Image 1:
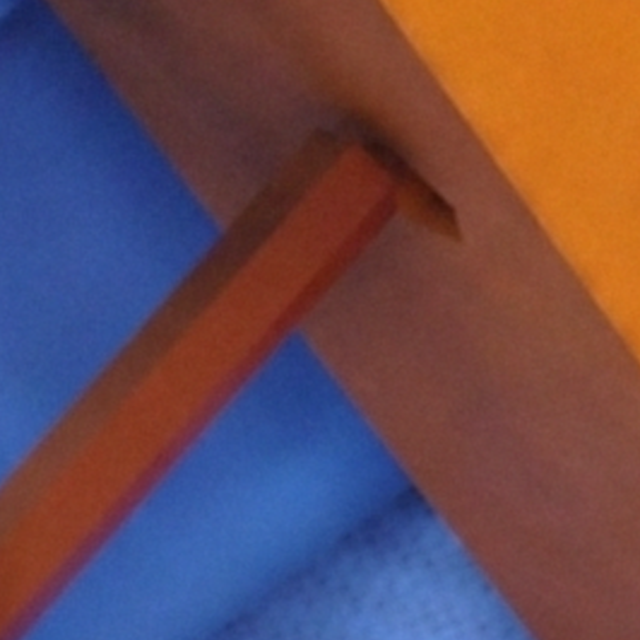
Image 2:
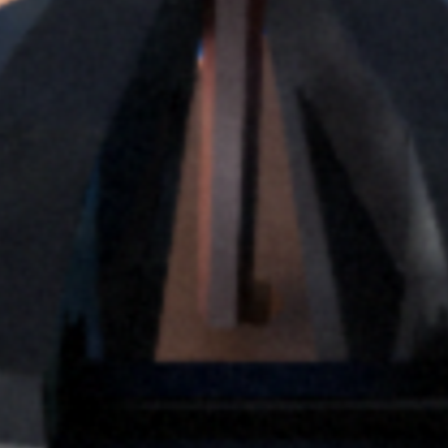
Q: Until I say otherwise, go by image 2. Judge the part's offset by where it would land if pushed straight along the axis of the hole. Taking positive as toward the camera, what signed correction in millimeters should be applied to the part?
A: -5.4 mm

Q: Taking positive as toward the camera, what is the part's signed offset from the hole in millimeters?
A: +5.4 mm

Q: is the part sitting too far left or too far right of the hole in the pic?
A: too far left

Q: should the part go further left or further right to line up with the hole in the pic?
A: further right
